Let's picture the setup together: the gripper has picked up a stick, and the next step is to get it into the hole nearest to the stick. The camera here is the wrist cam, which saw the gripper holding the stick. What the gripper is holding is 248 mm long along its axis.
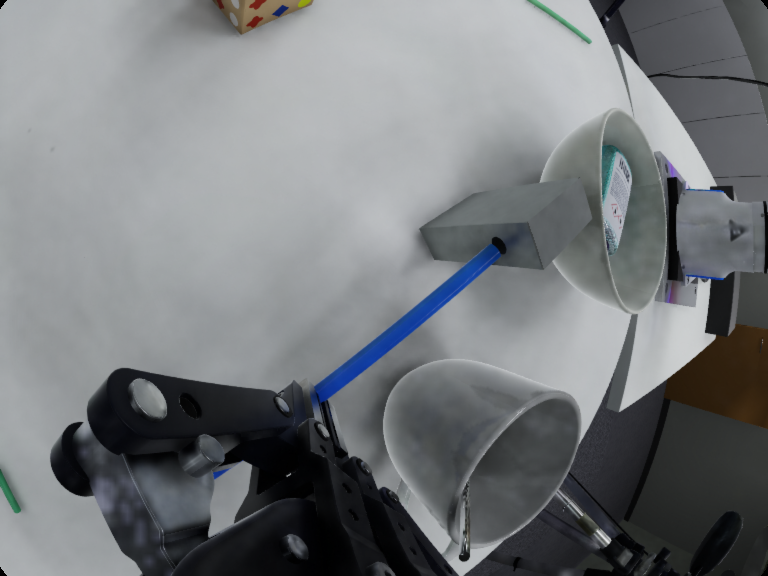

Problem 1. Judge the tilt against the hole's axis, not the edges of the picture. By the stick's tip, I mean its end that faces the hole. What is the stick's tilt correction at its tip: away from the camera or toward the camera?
The tip needs 10.1° away from the camera.
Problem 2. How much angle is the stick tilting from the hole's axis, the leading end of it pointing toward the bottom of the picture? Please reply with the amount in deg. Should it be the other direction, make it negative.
-1.3
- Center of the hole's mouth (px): (499, 245)
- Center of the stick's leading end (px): (494, 250)
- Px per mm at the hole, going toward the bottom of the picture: 2.1
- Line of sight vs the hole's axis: 52.2 degrees
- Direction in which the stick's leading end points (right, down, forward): [0.78, -0.61, 0.13]
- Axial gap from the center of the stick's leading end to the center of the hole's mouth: 0.24 cm
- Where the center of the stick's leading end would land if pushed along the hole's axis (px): (498, 247)
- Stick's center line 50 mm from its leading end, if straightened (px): (416, 312)
